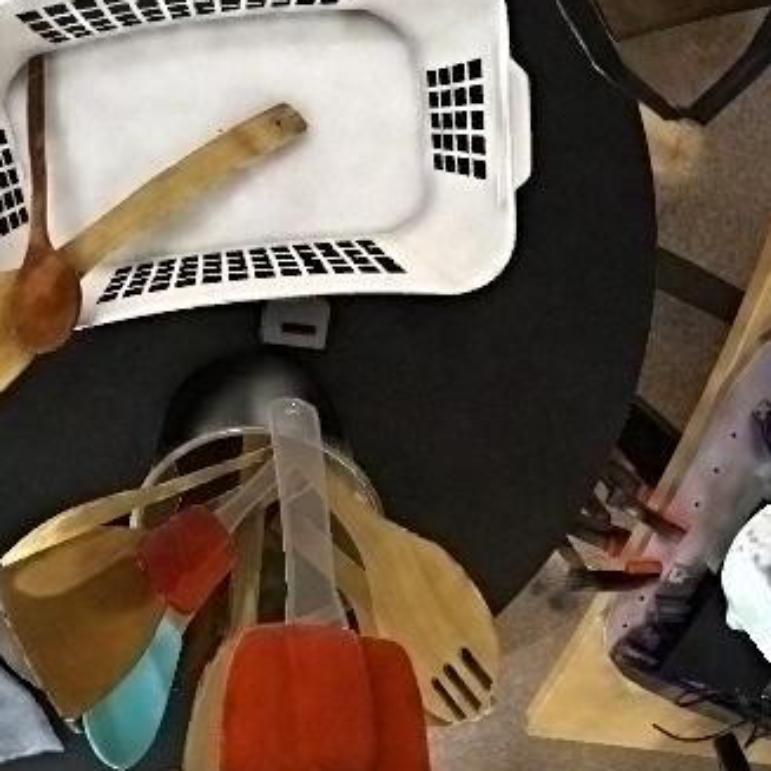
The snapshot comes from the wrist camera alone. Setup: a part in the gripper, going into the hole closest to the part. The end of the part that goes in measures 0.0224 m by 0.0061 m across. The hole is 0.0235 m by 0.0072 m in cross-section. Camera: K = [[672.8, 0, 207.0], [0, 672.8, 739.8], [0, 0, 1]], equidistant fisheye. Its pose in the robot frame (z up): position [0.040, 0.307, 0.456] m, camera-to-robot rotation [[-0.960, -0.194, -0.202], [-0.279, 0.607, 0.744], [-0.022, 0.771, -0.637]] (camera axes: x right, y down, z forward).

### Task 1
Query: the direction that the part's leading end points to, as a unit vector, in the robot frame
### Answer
[0.00, -0.06, -1.00]
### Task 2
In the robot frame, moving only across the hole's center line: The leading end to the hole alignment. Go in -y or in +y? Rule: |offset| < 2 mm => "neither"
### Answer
-y
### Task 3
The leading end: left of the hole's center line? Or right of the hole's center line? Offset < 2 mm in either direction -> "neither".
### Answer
Left
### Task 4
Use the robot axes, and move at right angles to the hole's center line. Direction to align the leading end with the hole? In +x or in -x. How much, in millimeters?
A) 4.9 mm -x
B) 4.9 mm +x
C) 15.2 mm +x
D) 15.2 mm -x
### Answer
D
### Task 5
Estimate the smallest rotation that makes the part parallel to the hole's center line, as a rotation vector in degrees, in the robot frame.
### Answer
[3, 0, 0]
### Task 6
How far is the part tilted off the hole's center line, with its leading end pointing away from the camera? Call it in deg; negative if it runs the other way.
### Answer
-3
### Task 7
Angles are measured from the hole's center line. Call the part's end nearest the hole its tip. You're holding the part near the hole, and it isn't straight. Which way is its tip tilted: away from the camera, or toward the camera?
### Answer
toward
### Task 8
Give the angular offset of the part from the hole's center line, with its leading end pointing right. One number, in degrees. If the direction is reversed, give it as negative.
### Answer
+2
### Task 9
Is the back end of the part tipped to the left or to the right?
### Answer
left
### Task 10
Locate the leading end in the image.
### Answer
(290, 400)
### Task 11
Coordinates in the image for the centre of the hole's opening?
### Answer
(298, 329)
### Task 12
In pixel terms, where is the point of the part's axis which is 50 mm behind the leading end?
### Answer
(297, 448)
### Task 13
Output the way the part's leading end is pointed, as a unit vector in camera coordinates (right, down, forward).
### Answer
[0.04, -0.80, 0.59]
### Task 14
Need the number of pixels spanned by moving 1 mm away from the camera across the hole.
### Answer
1.4
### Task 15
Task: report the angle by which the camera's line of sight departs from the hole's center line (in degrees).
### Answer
16 degrees
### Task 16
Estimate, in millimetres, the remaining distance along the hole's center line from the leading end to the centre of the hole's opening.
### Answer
Unclear from this far: about 96 to 144 mm. A closer look would help.
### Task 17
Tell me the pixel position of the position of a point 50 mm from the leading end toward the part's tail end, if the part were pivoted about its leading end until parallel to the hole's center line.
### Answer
(299, 442)
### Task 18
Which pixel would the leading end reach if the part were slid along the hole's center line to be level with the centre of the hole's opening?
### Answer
(273, 330)
